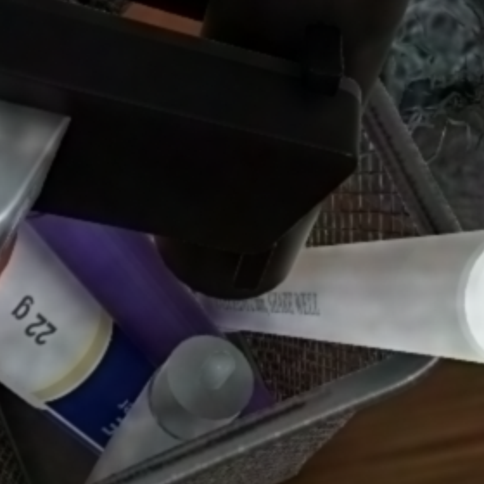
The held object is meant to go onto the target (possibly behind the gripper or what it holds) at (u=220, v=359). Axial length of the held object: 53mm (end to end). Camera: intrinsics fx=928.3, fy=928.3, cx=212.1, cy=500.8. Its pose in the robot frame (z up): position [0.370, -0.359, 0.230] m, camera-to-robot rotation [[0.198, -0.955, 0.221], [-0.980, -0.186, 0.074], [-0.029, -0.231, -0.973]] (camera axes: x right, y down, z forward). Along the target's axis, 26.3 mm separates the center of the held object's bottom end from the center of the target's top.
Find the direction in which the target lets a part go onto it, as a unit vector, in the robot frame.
[0.00, 0.00, -1.00]
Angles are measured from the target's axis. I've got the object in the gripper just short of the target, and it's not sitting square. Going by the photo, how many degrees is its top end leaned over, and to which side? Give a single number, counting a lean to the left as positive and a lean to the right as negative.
-11°
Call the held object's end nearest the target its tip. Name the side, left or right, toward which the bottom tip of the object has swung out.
left
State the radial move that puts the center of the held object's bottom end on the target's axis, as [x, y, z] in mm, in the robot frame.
[-6.3, 0.1, 0.0]
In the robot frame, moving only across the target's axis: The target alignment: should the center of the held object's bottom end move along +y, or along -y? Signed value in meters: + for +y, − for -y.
0.0001
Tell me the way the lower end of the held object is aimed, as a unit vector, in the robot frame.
[-0.05, 0.19, -0.98]
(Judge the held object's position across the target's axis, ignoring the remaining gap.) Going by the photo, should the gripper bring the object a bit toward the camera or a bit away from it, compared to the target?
A bit toward the camera, 6.1 mm.
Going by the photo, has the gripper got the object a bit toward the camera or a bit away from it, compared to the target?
A bit away from the camera, 6.1 mm.
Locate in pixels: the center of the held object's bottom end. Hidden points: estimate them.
x=227, y=232
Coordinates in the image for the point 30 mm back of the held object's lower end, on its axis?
x=285, y=64
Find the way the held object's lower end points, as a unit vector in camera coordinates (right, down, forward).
[-0.17, 0.24, 0.96]
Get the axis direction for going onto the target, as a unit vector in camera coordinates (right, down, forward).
[0.03, 0.23, 0.97]
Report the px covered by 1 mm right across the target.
6.7
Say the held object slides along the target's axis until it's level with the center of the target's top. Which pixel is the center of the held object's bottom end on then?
x=229, y=321
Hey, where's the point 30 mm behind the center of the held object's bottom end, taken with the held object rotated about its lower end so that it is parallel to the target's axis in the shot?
x=222, y=64
